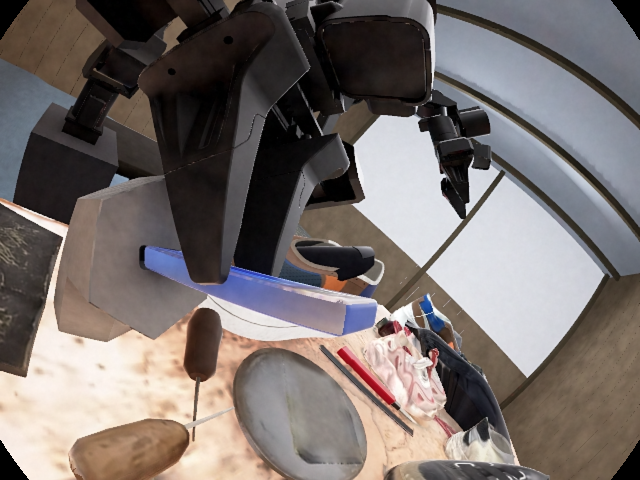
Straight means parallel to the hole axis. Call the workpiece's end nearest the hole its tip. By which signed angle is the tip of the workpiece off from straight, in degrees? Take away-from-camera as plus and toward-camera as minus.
-1.6°

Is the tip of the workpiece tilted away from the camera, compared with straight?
No

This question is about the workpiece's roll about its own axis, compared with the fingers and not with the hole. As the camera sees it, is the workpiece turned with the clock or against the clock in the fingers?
against

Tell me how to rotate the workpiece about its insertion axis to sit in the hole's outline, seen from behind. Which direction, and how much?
Counterclockwise, 2.5 degrees
